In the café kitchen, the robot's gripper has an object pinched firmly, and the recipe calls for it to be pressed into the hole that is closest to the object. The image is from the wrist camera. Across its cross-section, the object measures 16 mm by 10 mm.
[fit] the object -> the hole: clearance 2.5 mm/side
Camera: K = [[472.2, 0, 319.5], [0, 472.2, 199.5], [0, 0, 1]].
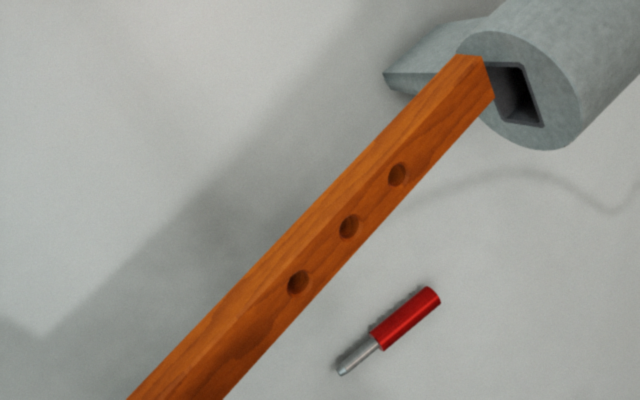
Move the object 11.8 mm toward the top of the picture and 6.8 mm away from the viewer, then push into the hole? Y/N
No. That move goes the wrong way. Swing the object's back end 4° toward the top of the picture, pivoting on its leading end. Roll it 7° anticlockwise, as seen from its back end. Move the object 11.8 mm toward the bottom of the picture and 6.8 mm away from the viewer. Then guide it straight in.
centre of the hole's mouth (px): x=511, y=94
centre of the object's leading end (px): x=476, y=75
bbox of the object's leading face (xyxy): [455, 52, 497, 97]
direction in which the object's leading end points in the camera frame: [0.68, -0.71, 0.21]
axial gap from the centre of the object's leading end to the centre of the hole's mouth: 8.4 mm
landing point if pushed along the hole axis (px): x=494, y=58
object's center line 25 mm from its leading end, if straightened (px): x=419, y=127
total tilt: 4°
